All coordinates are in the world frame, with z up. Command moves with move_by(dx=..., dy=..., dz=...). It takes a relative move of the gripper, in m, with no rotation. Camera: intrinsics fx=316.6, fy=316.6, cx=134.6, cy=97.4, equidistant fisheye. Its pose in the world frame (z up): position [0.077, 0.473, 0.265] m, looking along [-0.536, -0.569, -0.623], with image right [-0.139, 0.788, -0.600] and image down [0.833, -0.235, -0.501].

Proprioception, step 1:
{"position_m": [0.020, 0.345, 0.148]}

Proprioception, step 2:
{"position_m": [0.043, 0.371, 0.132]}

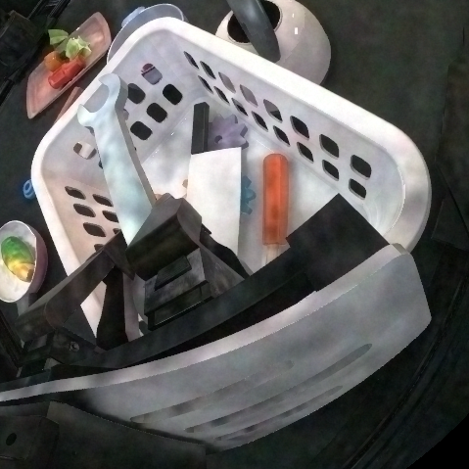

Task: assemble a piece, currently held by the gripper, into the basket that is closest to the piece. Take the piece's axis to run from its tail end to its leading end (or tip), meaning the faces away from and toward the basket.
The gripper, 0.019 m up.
move_by(dx=0.000, dy=0.000, dz=0.019)
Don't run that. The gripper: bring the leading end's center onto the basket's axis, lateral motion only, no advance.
move_by(dx=-0.007, dy=0.003, dz=0.000)
